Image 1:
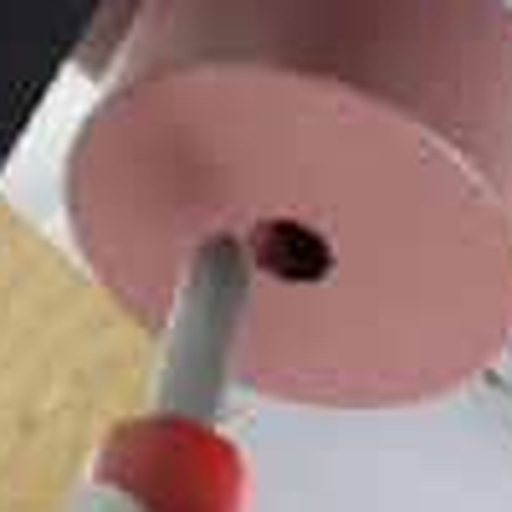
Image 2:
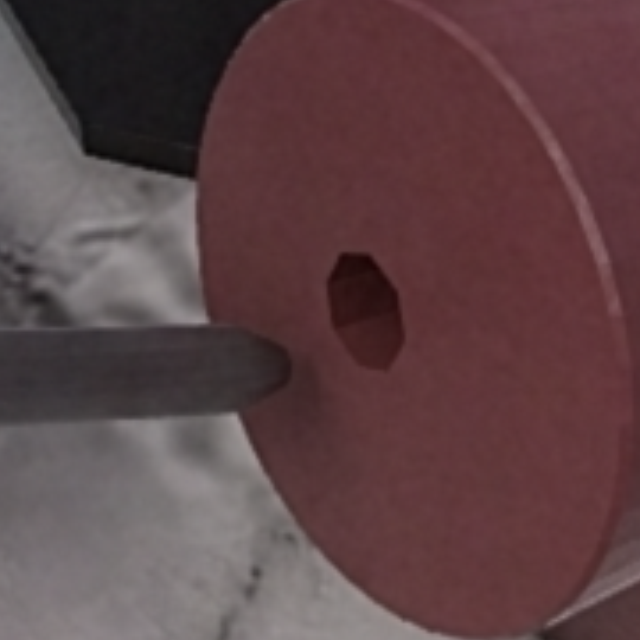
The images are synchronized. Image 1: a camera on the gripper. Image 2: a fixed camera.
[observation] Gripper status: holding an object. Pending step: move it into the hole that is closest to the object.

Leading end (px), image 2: (285, 365)
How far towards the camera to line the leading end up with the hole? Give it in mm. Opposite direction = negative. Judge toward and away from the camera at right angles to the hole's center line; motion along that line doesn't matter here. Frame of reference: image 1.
-2.5
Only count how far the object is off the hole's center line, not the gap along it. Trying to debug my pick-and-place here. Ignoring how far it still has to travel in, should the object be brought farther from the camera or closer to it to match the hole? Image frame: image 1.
Farther
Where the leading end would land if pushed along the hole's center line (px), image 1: (238, 213)
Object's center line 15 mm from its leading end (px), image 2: (119, 372)
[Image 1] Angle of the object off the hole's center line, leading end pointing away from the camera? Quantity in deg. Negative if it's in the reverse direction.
11
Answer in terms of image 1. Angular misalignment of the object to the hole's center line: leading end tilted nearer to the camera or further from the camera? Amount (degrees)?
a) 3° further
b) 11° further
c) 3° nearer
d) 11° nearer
b
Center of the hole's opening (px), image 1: (288, 251)
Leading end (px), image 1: (225, 242)
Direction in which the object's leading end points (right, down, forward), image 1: [0.11, -0.63, 0.77]
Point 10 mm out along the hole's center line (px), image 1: (262, 316)
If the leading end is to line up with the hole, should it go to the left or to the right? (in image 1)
Right
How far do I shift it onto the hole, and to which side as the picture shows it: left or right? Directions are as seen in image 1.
6.8 mm to the right
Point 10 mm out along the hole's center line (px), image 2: (263, 340)
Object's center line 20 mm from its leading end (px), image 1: (196, 362)
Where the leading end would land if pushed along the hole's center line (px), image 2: (328, 352)
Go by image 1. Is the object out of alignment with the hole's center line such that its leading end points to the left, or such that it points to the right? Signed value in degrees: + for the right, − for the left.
-7
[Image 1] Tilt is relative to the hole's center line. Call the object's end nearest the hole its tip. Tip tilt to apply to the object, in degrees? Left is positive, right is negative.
-7°
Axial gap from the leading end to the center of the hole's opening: 4.6 mm
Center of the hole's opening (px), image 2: (364, 311)
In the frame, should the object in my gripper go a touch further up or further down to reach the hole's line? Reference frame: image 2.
up
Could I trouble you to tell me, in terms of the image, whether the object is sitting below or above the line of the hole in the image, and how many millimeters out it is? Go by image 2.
Below, 2.4 mm
